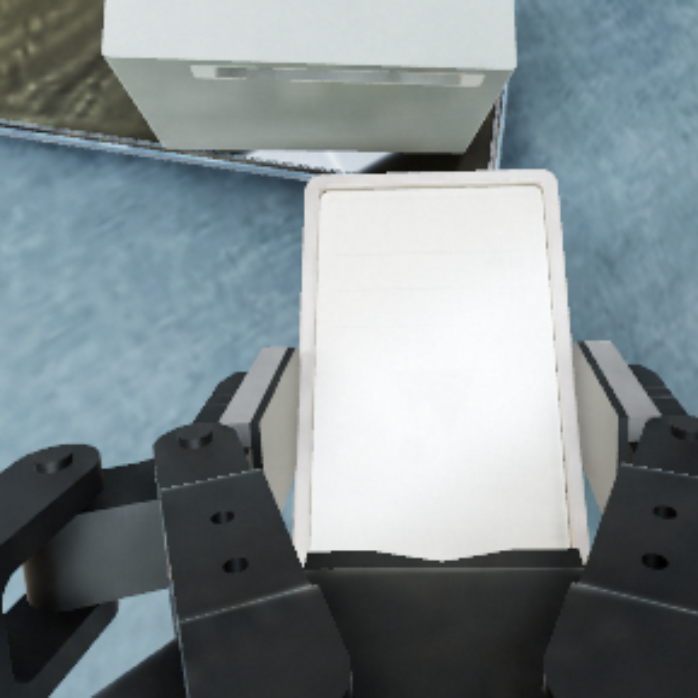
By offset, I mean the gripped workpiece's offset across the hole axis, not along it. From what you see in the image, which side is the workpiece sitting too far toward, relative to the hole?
The right
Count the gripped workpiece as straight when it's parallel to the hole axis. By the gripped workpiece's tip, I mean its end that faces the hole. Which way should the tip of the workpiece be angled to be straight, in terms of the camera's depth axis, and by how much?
Toward the camera, 9°
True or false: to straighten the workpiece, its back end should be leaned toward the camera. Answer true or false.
false
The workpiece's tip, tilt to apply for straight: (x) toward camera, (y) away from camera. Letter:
x
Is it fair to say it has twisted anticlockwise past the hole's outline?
Yes
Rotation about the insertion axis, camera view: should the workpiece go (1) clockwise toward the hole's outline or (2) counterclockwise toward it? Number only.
1
